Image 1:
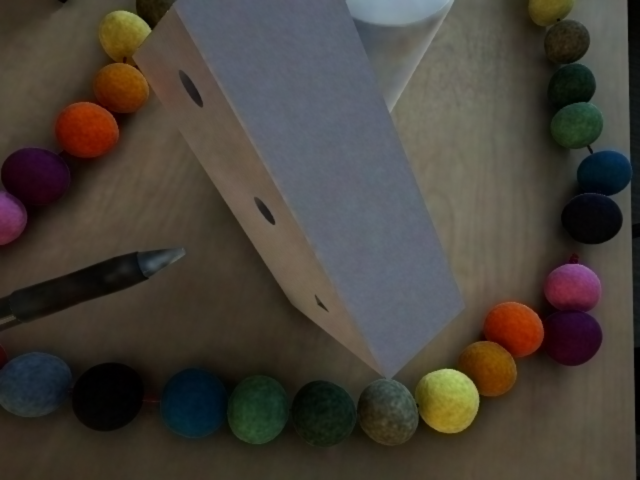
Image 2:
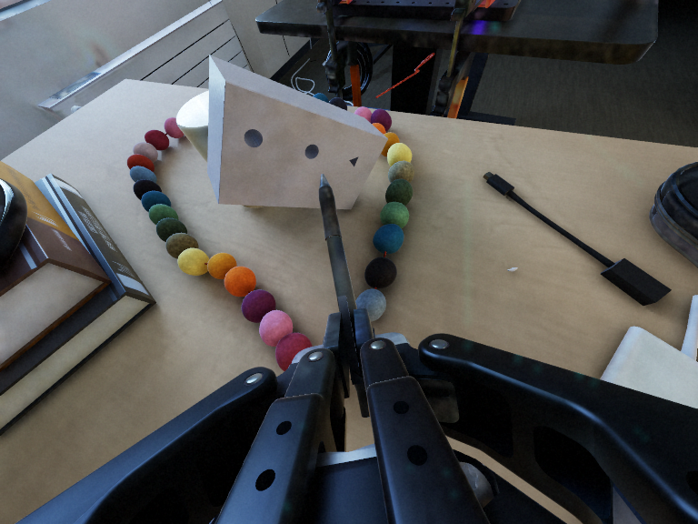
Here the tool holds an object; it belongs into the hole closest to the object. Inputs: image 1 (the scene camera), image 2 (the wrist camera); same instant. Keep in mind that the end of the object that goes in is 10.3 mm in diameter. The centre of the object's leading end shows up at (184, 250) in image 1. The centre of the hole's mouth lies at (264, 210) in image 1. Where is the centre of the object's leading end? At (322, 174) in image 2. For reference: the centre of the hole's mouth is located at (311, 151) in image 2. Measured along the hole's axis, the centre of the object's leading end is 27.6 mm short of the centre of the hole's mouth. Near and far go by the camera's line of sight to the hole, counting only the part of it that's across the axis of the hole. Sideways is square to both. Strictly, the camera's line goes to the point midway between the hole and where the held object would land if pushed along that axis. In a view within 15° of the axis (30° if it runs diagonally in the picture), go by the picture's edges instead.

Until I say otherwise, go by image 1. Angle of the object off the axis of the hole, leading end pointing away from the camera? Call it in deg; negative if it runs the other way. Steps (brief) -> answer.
If it were straight, the object would be seen about 88° from end-on
It's seen about 102° from end-on
Its rear end leans 102 - 88 = 14° away from the camera, so its leading end points toward the camera
Answer: -14
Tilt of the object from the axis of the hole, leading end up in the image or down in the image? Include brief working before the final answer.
Leading end at (184, 250)
50 mm back along its center line: (22, 308)
If it were straight, that would be at (29, 358)
The difference has a component of 48.0 px up in the image
At about 3.6 px/mm, that's 48.0 / 3.6 = 13.3 mm
Its rear end leans asin(13.3 / 50) = 15° that way, so its leading end points down in the image
Answer: down
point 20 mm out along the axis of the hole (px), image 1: (213, 247)
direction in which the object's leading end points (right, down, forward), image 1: [0.94, -0.34, 0.09]
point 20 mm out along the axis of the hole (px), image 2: (323, 166)
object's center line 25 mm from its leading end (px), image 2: (328, 205)
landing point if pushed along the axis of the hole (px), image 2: (306, 153)
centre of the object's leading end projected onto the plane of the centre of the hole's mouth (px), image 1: (256, 200)
